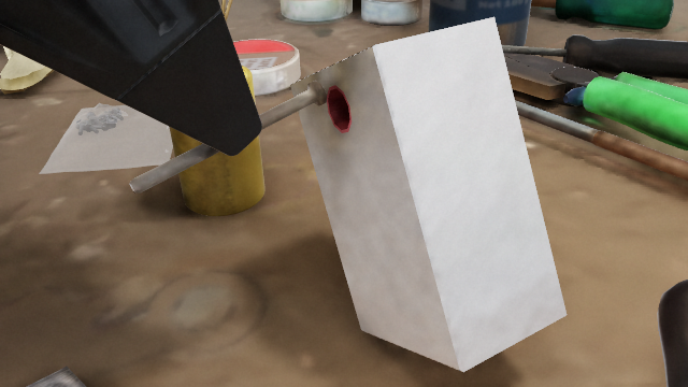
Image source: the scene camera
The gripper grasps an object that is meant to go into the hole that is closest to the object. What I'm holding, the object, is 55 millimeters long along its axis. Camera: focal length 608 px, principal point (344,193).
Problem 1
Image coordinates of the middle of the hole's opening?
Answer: (338,109)
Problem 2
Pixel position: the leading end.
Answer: (321,90)
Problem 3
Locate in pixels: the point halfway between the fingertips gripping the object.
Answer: (235,140)
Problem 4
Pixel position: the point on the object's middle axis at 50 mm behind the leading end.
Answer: (152,177)
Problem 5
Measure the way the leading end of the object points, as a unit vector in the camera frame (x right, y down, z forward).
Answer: [0.79, -0.48, 0.39]
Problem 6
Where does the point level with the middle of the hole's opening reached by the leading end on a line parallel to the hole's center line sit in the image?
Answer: (331,88)
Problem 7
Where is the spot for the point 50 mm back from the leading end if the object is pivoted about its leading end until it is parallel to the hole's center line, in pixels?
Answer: (135,139)
